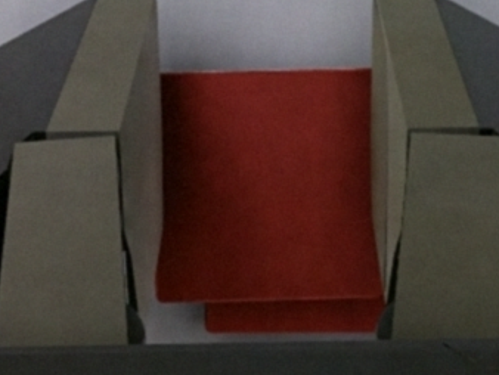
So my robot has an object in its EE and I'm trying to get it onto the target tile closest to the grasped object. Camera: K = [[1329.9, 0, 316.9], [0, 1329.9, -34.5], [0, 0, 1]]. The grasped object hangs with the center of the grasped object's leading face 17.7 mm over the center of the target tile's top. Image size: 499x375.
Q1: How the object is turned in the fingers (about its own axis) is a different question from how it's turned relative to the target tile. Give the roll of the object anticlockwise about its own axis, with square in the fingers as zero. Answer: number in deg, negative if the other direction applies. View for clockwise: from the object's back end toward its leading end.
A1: +1
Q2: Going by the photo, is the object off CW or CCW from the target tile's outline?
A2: It's off 2° CCW.
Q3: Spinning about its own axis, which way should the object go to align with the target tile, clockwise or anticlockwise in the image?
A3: It should go clockwise.
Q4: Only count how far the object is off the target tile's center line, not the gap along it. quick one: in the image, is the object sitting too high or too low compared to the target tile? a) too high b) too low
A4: a
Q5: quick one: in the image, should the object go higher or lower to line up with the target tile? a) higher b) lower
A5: b
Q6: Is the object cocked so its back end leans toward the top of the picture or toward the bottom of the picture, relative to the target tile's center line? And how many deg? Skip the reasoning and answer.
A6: 7° down
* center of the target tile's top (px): [307, 229]
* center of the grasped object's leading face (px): [268, 182]
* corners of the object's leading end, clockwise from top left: [154, 72], [377, 67], [382, 292], [157, 299]
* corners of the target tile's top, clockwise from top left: [206, 126], [407, 126], [409, 334], [203, 334]
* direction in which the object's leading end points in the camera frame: [-0.03, 0.05, 1.00]
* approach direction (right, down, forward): [-0.04, 0.17, 0.98]
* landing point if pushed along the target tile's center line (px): [268, 184]
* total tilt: 7°
